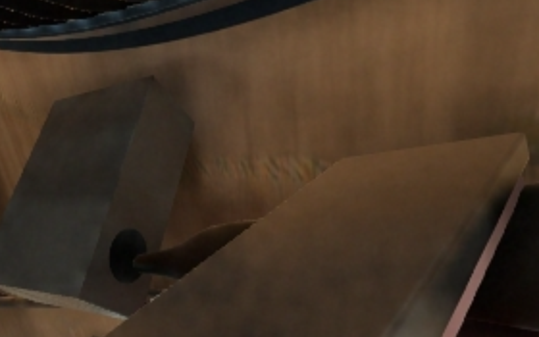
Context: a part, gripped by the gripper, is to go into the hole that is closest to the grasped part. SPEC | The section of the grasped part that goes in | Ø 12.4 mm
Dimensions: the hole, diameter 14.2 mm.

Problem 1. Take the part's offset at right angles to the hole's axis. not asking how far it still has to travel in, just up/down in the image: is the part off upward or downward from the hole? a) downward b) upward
a

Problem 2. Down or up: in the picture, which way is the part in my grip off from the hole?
down

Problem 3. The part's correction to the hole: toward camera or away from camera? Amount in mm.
Toward camera, 3.4 mm.

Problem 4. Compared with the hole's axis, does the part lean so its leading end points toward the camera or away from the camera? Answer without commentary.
away

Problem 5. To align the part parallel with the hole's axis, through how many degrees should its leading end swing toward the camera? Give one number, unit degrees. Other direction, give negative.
10
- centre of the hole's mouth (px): [129, 255]
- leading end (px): [138, 263]
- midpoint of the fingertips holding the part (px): [440, 239]
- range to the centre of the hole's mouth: 10.8 cm

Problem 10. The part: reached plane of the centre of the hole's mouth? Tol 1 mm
yes
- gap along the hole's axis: 0.2 mm
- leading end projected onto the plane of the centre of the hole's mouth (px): [137, 263]
